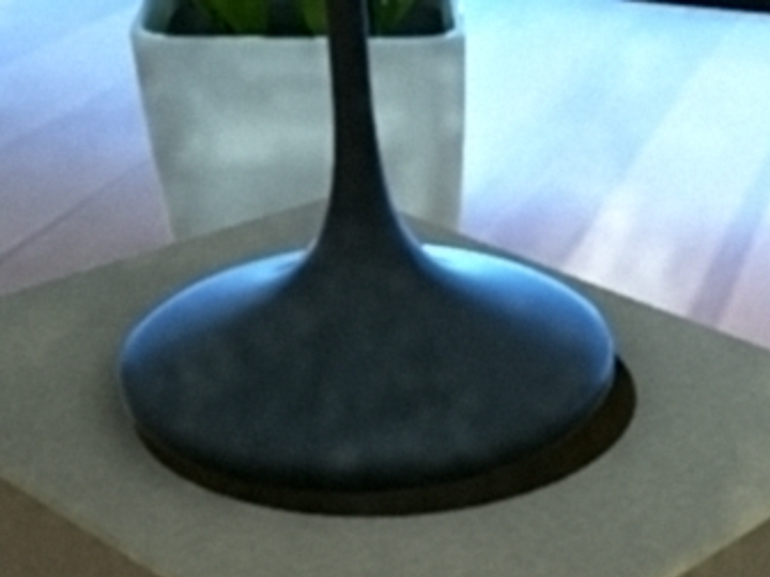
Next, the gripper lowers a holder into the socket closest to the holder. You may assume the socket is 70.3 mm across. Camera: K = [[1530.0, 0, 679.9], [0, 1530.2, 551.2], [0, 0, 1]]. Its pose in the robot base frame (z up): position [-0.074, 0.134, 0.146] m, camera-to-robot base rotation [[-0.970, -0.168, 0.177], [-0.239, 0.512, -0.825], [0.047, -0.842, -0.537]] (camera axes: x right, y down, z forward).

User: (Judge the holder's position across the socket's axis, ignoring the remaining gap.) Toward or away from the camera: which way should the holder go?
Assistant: Toward the camera
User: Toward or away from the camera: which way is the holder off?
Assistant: Away from the camera
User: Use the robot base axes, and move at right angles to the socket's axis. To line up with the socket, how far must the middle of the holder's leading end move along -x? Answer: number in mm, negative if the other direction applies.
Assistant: 3.8
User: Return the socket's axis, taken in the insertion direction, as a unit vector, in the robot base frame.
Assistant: [0.00, 0.00, -1.00]
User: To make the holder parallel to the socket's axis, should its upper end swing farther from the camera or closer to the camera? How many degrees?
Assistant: Farther, 1°
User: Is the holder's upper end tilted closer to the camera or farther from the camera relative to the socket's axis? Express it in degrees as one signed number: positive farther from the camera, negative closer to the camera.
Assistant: -1
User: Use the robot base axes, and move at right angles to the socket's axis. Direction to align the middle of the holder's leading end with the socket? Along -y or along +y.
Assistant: +y
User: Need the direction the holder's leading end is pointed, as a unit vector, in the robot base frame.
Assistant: [0.00, -0.02, -1.00]
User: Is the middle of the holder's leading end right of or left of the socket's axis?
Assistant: Left
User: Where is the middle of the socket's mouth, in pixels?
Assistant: (391, 390)
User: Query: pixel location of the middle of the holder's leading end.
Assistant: (374, 371)
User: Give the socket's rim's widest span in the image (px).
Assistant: 503 px
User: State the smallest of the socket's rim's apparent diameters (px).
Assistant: 225 px
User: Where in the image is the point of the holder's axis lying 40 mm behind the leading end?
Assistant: (352, 95)
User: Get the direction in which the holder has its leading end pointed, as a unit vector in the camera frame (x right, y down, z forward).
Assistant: [-0.04, 0.83, 0.55]
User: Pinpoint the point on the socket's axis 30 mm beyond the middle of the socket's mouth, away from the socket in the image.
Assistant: (378, 186)
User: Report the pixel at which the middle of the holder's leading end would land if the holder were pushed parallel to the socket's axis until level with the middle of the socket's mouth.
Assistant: (374, 377)
